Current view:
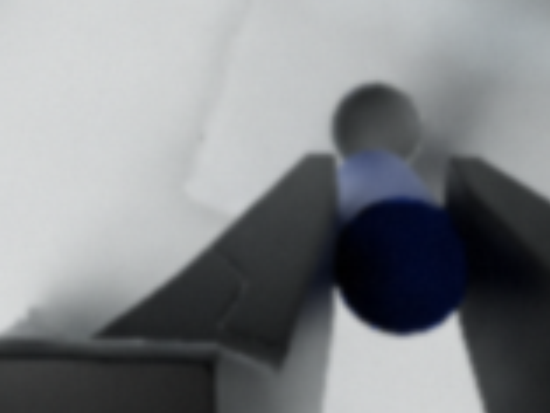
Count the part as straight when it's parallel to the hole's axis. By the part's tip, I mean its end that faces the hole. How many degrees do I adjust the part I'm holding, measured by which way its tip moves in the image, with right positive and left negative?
6°

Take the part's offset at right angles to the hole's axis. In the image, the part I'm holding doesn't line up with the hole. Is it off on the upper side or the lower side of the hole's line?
lower

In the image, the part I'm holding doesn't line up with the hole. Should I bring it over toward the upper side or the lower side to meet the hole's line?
upper

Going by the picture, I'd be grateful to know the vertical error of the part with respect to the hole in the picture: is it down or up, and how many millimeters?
Down, 12 mm

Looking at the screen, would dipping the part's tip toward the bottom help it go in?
Yes

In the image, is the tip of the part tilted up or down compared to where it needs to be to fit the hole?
up

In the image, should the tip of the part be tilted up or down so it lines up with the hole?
down
